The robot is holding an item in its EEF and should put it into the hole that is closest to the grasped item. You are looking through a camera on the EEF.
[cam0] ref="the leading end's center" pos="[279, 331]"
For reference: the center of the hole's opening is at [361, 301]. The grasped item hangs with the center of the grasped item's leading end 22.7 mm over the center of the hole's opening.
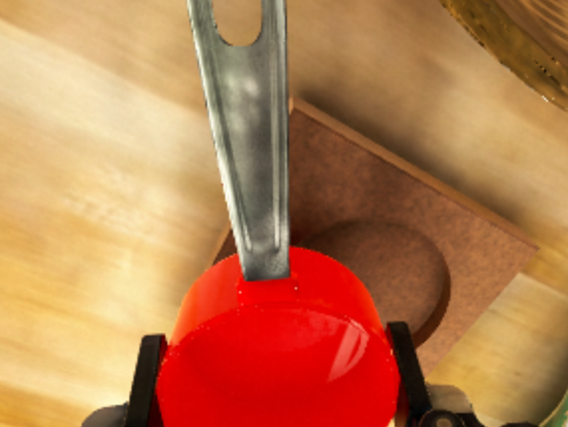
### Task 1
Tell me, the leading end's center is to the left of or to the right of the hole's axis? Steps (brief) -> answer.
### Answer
Leading end at [279, 331], hole at [361, 301]
Gap along the axis ≈ 22.7 mm
Pushed straight in, it lands at [278, 296]
Its miss has a component of 81.1 px left
Scale that way ≈ 2.5 px/mm
Offset = 81.1 / 2.5 = 32.4 mm
Answer: left
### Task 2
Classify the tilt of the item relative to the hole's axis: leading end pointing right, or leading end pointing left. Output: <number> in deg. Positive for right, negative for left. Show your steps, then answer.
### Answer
Leading end at [279, 331]
30 mm back along its center line: [280, 390]
If it were straight, that would be at [279, 390]
The difference has a component of 1.3 px right
At about 3.25 px/mm, that's 1.3 / 3.25 = 0.4 mm
Its rear end leans asin(0.4 / 30) = 1° that way, so its leading end points left
Answer: -1
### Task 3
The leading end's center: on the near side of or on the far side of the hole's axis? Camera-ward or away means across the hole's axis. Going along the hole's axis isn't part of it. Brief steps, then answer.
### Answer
Leading end at [279, 331], hole at [361, 301]
Gap along the axis ≈ 22.7 mm
Pushed straight in, it lands at [278, 296]
Its miss has a component of 15.2 px to the near side
Scale that way ≈ 2.08 px/mm
Offset = 15.2 / 2.08 = 7.3 mm
Answer: near side
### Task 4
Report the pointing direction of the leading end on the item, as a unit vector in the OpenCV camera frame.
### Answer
[-0.09, -0.56, 0.82]
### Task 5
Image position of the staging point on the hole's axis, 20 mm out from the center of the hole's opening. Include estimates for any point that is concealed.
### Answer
[368, 331]
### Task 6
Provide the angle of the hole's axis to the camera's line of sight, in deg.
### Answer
35°
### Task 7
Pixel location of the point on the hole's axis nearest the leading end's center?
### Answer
[369, 335]
